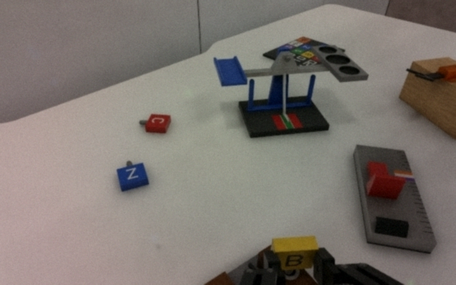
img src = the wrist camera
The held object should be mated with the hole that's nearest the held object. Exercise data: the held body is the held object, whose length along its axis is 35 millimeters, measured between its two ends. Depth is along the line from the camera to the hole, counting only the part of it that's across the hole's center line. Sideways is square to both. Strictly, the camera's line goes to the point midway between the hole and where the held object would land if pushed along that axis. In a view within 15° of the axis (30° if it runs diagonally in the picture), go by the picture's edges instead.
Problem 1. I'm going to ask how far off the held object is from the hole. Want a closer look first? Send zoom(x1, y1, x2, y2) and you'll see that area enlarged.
zoom(250, 185, 350, 285)
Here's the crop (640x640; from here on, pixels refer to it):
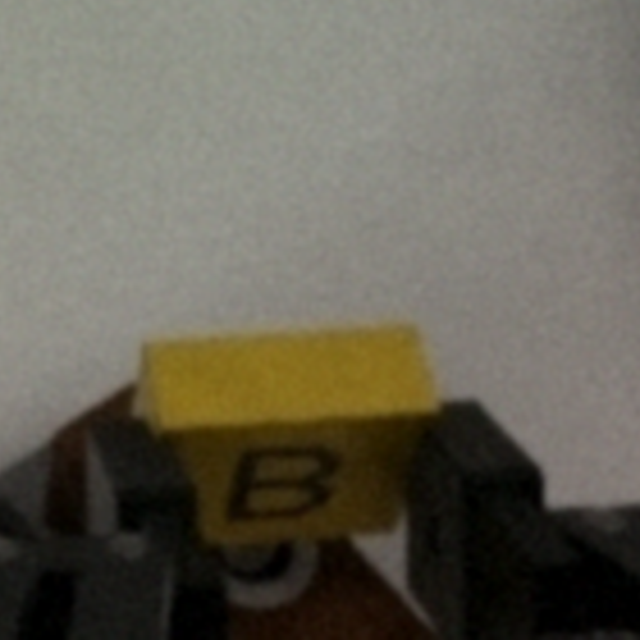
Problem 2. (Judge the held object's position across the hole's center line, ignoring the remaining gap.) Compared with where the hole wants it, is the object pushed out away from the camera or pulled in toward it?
Pulled in
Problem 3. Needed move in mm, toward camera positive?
-2 mm
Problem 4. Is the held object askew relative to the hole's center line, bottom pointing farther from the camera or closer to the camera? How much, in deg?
4° farther
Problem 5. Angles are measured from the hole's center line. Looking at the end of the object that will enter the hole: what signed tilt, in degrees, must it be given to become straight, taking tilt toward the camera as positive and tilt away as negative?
4°
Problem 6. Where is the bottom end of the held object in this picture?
[244, 550]
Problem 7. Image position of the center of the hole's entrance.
[250, 543]
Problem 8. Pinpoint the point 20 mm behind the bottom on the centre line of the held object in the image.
[269, 455]
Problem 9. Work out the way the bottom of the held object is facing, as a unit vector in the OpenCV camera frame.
[0.01, 0.74, 0.68]
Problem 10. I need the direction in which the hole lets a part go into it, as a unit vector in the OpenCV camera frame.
[-0.01, 0.78, 0.62]
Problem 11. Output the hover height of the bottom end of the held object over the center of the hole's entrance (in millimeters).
1
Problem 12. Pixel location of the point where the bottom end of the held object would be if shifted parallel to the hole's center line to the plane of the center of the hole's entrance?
[243, 557]
